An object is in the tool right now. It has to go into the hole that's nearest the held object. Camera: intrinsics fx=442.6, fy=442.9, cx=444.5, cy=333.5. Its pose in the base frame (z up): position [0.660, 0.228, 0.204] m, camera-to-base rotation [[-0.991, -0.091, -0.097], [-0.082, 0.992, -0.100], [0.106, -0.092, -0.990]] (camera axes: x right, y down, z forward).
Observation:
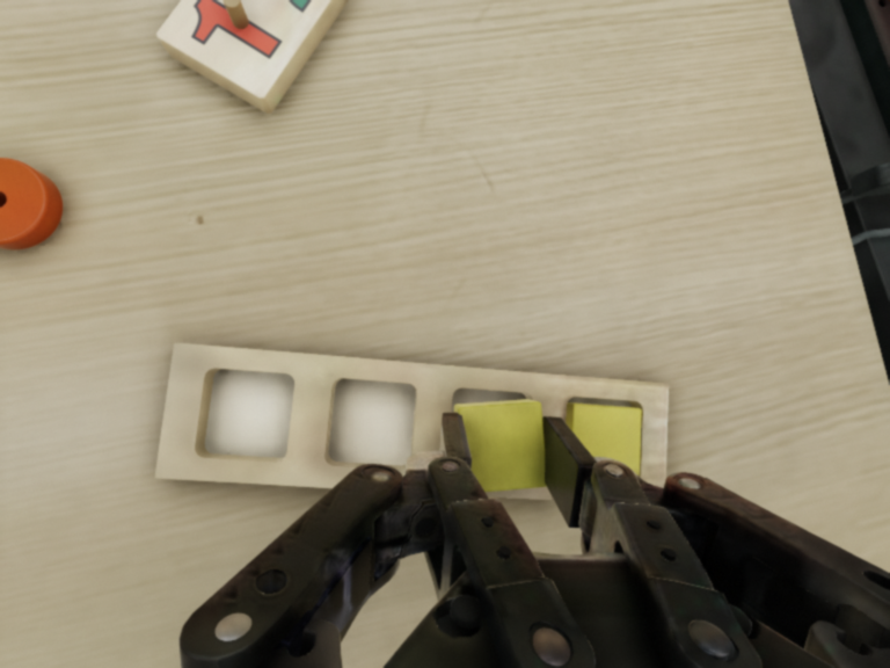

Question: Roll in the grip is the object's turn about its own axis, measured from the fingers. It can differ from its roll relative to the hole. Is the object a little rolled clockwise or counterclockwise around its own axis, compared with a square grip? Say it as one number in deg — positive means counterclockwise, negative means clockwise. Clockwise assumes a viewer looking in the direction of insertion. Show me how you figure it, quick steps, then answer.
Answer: Across its leading end, its midline runs from [491, 401] to [497, 479]
Square in the fingers, that would run from [495, 401] to [493, 479]
So it's rolled about 6° counterclockwise
Final answer: 6

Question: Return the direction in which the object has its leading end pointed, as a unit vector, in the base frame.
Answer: [-0.02, -0.01, -1.00]

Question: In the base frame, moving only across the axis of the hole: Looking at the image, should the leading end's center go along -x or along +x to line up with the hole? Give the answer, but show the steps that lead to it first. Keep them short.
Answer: Move right ≈ 1.7 mm, along [-1.00, -0.08, 0.00]
Move down in the image ≈ -1.1 mm, along [-0.08, 1.00, 0.00]
x: 1.7 × -1.0 + -1.1 × -0.08 = -1.6 mm
Final answer: -x

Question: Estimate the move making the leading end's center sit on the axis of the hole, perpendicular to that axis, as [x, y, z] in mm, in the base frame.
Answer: [-1.6, -1.3, 0.0]

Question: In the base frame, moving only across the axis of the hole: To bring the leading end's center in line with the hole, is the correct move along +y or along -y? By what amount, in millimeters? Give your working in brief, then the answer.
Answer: Move right ≈ 1.7 mm, along [-1.00, -0.08, 0.00]
Move down in the image ≈ -1.1 mm, along [-0.08, 1.00, 0.00]
y: 1.7 × -0.08 + -1.1 × 1.0 = -1.2 mm
Final answer: -y, 1.2 mm

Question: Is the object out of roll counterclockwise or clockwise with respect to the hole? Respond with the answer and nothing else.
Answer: Counterclockwise

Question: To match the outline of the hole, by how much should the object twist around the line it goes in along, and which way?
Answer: Clockwise, 8°.

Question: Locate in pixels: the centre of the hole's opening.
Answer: [490, 432]

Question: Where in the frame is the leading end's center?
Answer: [494, 440]

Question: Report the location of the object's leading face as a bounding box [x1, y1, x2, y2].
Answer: [453, 398, 535, 483]

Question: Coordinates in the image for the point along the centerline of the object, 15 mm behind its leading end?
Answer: [502, 446]

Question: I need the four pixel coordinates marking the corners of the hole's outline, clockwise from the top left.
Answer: [453, 387], [533, 393], [528, 478], [446, 473]

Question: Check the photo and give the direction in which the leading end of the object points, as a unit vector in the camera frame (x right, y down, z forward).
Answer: [-0.09, 0.09, 0.99]

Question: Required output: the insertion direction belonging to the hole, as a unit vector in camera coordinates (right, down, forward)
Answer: [-0.11, 0.09, 0.99]

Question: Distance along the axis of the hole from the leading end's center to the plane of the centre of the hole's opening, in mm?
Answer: Unclear from nearly end-on: about 7 to 27 mm. A side view would help.

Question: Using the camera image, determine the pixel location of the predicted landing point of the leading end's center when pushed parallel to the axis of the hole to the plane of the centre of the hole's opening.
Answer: [486, 435]

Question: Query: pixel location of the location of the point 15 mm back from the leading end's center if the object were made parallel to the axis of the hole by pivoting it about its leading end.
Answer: [503, 446]

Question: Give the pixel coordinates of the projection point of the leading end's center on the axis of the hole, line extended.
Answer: [498, 437]
